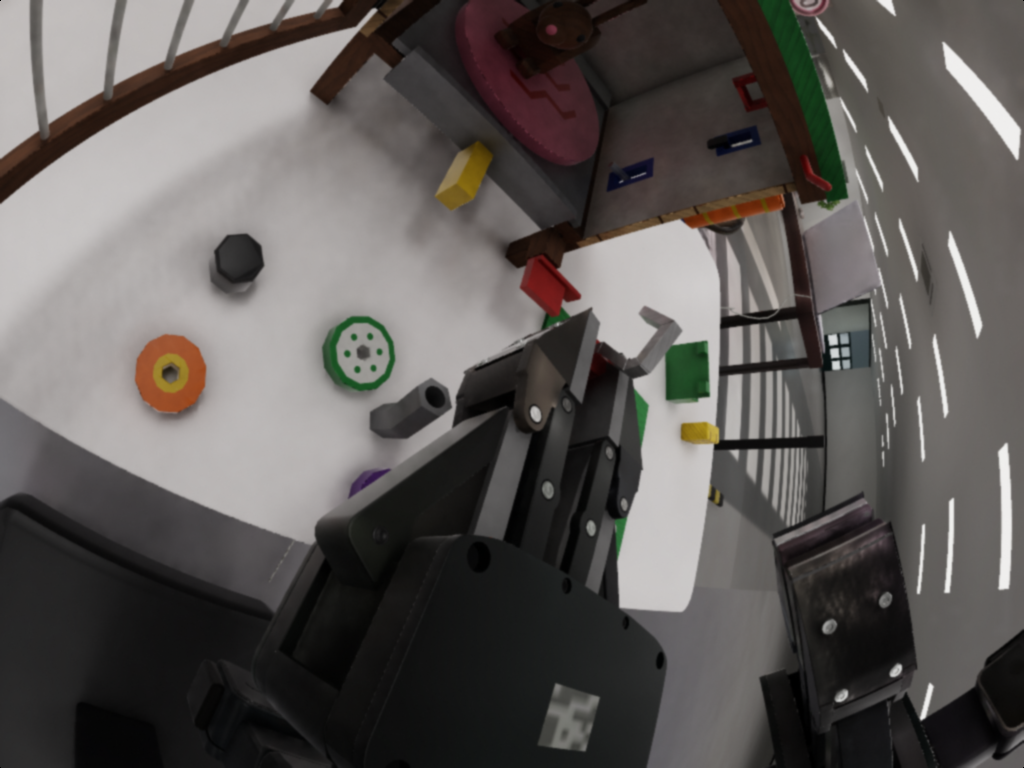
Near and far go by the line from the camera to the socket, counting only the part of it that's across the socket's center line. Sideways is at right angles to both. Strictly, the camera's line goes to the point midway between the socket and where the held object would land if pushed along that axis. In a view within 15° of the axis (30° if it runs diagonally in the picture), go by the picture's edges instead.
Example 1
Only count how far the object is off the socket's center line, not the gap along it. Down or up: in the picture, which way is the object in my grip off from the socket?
down
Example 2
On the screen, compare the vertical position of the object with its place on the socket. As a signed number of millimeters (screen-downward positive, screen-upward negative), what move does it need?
-7.5 mm
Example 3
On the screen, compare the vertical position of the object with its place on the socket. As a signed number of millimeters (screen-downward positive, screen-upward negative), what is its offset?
+7.5 mm
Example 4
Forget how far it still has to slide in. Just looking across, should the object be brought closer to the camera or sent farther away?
closer
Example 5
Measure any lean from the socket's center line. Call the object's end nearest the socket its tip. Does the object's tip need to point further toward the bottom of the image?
Yes
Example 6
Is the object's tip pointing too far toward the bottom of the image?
No
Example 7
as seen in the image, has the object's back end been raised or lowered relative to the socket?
it's been lowered.
